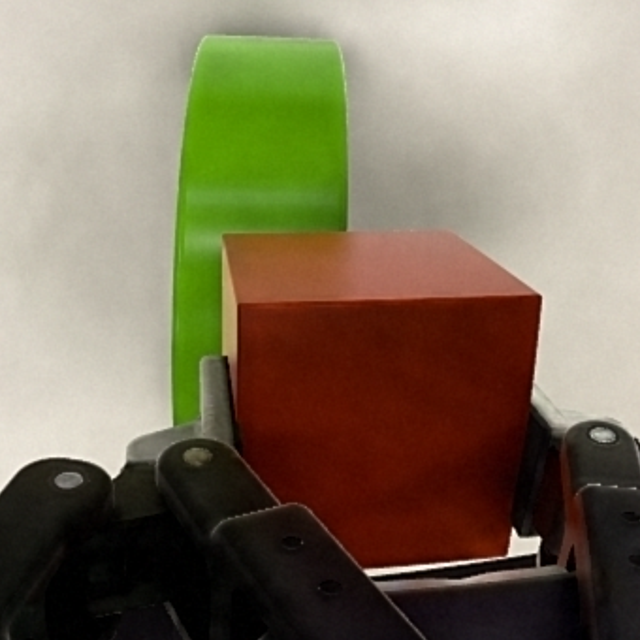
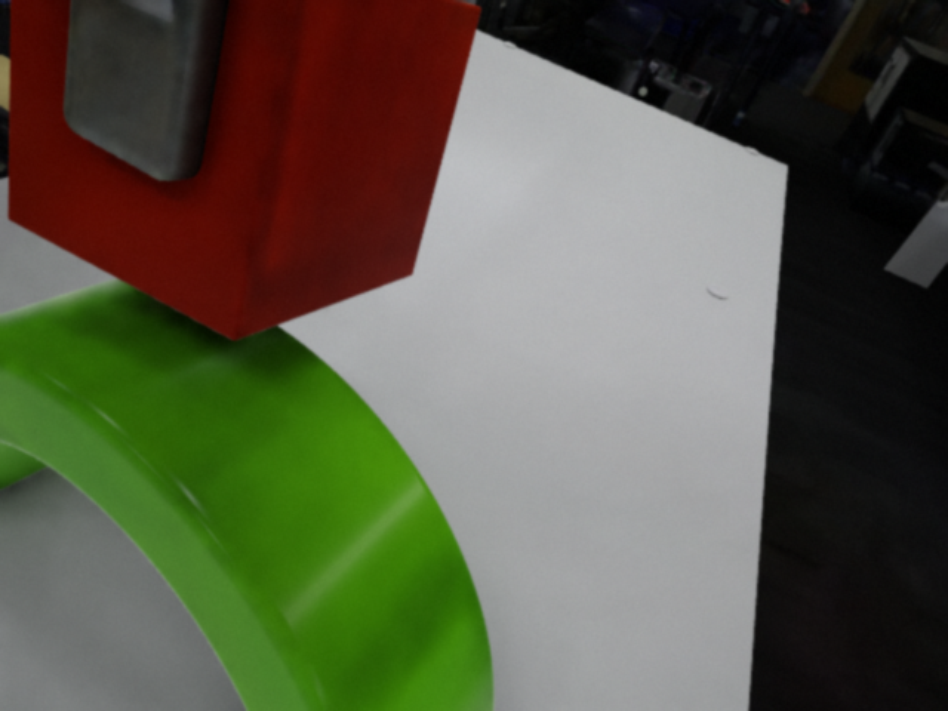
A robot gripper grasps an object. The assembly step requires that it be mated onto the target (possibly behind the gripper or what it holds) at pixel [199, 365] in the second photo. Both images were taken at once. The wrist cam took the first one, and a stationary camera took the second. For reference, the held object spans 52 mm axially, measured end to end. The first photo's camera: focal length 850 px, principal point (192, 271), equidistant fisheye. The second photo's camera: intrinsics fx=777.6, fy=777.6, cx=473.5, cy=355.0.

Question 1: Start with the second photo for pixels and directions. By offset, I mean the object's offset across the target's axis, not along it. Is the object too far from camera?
Yes
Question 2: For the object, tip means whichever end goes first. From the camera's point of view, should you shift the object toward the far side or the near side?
The near side
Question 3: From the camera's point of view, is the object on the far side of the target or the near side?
The far side
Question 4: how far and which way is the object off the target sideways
2.0 mm right
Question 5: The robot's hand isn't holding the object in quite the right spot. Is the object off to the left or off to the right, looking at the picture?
It's off to the right.
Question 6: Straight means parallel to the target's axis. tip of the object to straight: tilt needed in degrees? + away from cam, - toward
+10°
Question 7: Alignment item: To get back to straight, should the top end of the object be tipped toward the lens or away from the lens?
The top end should be tipped 10° toward the lens.
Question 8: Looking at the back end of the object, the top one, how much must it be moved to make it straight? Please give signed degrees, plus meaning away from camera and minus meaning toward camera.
-10°
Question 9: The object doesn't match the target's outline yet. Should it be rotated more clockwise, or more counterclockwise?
It should be rotated more clockwise.
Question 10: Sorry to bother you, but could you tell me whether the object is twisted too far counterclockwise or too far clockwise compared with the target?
Counterclockwise
